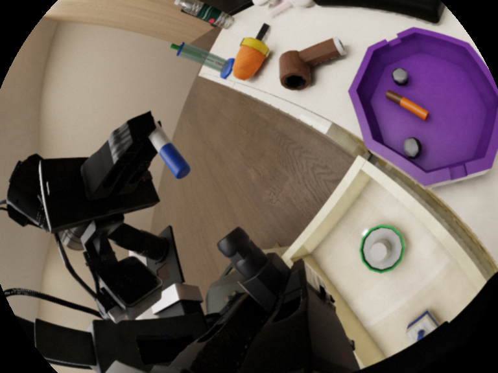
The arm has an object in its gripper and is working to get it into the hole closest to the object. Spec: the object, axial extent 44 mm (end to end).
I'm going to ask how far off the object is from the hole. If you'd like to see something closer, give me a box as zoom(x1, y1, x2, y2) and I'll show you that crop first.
zoom(120, 100, 290, 270)
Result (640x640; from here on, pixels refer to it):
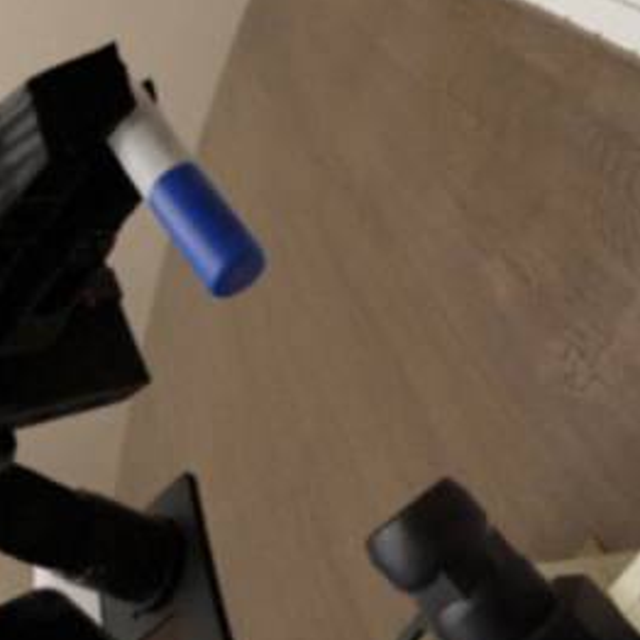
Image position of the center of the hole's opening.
[405, 508]
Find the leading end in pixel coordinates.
[241, 278]
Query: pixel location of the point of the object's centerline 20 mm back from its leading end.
[165, 172]
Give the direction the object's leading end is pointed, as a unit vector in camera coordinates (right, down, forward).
[0.65, 0.75, -0.14]
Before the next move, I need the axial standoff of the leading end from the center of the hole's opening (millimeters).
35 mm
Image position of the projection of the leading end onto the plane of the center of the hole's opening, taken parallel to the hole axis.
[416, 499]
